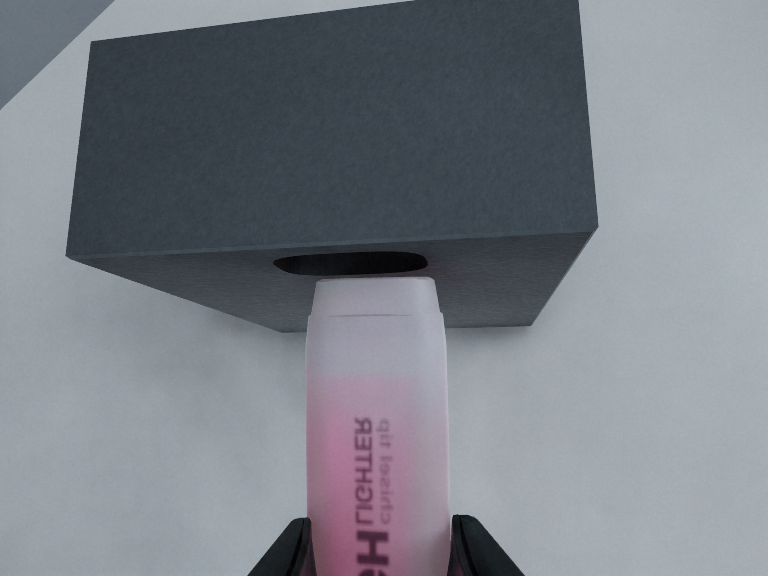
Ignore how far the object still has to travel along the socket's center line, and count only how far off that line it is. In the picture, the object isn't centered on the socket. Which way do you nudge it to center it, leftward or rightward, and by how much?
Leftward, 4.2 mm

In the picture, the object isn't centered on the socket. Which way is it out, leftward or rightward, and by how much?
Rightward, 4.2 mm

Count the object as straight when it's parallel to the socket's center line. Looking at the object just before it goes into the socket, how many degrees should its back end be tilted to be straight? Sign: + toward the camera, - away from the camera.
+11°
